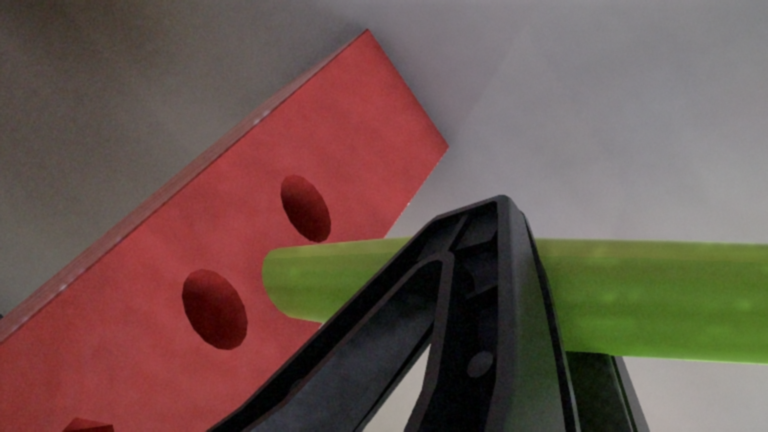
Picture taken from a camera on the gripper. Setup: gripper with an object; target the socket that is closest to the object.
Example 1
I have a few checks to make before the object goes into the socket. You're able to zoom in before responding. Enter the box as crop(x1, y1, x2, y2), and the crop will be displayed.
crop(100, 82, 450, 432)
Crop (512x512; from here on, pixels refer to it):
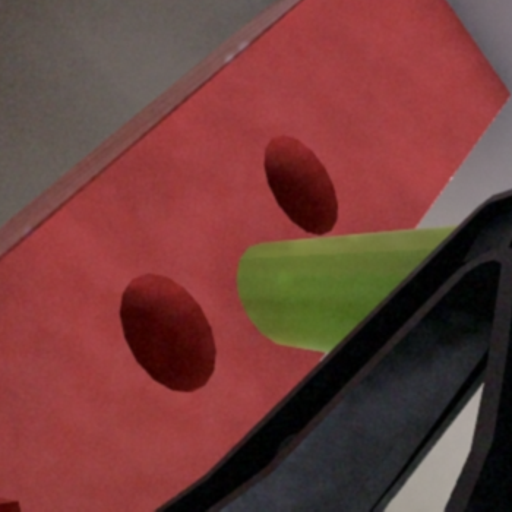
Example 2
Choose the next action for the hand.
Tilt the object's tail end 10° toward the top of the picture and 12° to the far side, pivoting on its leading end. Then slide it straight in.
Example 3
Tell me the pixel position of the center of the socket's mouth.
[169, 332]
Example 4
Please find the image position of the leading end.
[266, 294]
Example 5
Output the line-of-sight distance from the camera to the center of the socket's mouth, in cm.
16.1 cm
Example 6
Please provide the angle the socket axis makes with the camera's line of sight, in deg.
32°
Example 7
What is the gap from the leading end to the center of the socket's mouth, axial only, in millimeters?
26.4 mm
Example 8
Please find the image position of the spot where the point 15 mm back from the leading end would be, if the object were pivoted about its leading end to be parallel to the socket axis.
[333, 271]
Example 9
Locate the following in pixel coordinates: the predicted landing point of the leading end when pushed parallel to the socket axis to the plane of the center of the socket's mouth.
[169, 328]
